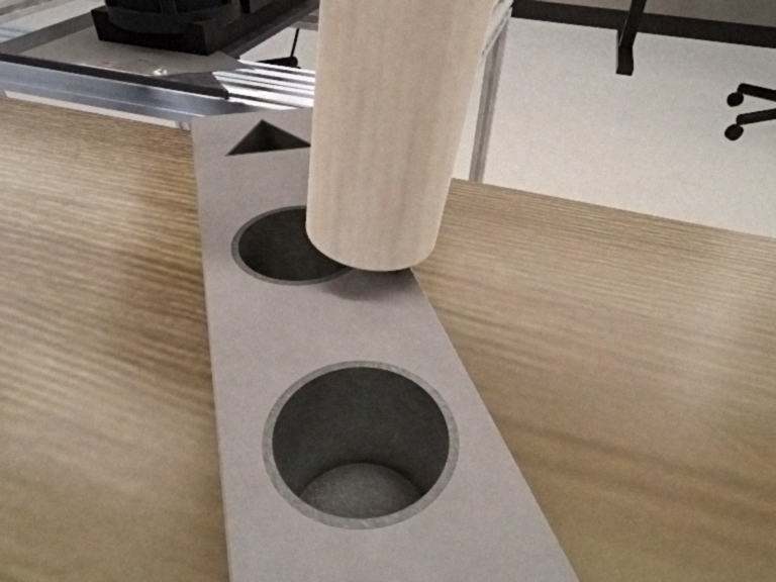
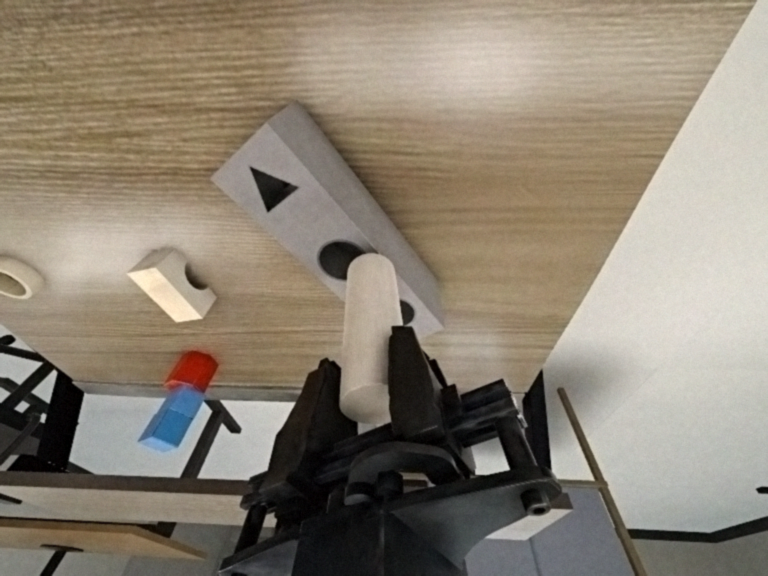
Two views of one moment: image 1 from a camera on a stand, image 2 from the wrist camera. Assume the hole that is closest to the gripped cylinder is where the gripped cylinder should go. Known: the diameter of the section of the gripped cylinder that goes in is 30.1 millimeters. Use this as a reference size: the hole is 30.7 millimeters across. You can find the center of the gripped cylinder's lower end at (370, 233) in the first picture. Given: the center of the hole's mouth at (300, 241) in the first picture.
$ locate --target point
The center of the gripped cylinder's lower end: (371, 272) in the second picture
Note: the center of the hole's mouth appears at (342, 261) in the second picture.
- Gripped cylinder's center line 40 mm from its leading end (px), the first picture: (398, 52)
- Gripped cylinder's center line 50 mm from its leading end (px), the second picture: (373, 331)
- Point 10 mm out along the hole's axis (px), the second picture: (340, 271)
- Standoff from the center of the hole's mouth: 9 mm
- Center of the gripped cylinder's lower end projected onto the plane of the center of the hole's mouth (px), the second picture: (372, 264)
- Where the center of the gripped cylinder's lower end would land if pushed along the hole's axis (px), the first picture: (370, 263)

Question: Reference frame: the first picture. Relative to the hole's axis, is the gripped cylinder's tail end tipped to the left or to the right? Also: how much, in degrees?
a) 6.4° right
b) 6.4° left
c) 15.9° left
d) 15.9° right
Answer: a

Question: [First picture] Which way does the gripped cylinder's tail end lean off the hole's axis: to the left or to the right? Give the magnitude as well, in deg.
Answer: Right, 6.4°

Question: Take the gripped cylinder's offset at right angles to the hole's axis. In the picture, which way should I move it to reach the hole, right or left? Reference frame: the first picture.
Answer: left

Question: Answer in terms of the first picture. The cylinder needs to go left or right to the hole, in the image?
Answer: Left

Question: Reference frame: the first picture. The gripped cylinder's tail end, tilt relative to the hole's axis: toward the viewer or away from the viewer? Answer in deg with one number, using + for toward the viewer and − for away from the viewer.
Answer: -0.7

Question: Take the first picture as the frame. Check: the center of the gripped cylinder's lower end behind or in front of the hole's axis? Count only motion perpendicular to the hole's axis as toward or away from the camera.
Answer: In front

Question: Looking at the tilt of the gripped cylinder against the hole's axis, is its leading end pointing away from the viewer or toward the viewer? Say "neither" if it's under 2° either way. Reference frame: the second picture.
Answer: Away
